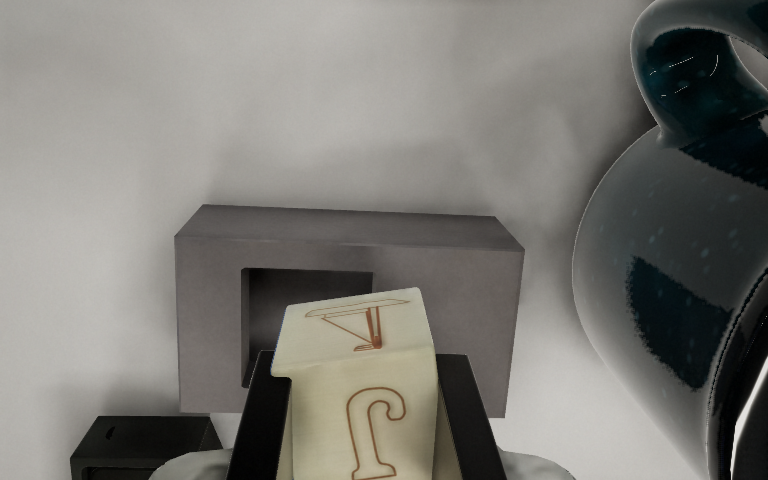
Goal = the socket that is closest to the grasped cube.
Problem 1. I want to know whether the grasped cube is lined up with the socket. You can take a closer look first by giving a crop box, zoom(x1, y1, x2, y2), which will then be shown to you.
zoom(70, 20, 530, 480)
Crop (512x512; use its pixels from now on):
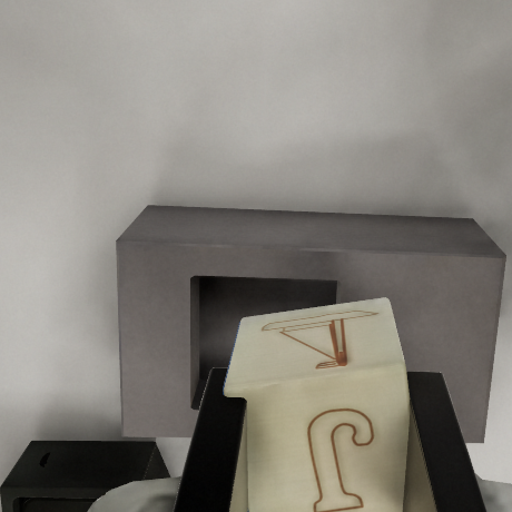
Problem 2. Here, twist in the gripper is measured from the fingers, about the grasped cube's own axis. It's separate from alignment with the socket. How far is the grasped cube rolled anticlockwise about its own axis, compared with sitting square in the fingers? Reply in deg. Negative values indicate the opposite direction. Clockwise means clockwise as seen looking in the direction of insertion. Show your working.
Across its leading end, its midline runs from [252, 382] to [397, 362]
Square in the fingers, that would run from [251, 370] to [397, 374]
So it's rolled about 10° anticlockwise
So: 10
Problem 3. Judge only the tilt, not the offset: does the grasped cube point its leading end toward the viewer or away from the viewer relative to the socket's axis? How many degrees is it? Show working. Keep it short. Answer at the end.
If it were straight, the grasped cube would be seen about 26° from end-on
It's seen about 27° from end-on
Its back end leans 27 - 26 = 1° away from the viewer, so its leading end points toward the viewer
So: 1 degree toward
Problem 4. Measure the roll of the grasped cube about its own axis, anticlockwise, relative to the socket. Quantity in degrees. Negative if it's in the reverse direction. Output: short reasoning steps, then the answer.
Across its leading end, its midline runs from [252, 382] to [397, 362]
Matched to the socket, that would run from [251, 369] to [397, 374]
So it's rolled about 11° anticlockwise
So: 11
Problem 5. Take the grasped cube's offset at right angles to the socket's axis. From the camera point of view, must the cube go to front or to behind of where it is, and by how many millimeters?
To behind, 0.8 mm
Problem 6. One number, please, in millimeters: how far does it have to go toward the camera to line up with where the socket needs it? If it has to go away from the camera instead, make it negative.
-0.8 mm
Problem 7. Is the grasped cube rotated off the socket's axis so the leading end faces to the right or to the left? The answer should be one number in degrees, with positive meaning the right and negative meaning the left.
1
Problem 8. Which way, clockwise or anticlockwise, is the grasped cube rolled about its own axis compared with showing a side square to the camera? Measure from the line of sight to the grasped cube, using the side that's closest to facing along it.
anticlockwise
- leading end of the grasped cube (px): [324, 372]
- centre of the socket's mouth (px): [264, 346]
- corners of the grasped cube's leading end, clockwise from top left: [239, 316], [388, 295], [405, 425], [264, 444]
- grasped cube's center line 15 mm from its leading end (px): [325, 410]
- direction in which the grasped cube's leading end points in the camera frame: [-0.04, -0.30, 0.95]
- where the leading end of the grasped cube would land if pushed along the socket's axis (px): [323, 344]
